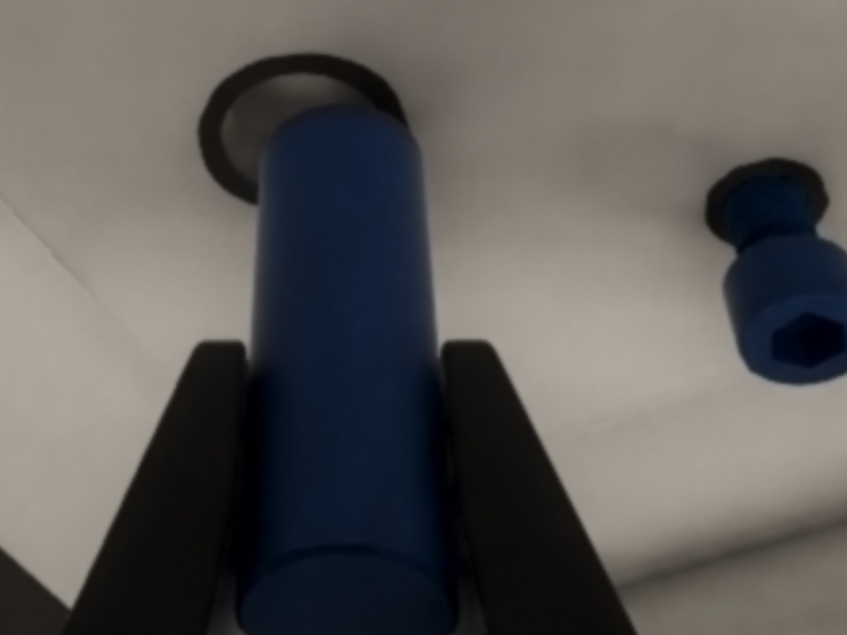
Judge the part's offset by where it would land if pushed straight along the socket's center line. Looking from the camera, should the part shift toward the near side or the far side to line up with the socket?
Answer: Far side
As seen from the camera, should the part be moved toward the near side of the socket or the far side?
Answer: far
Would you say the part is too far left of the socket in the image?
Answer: No
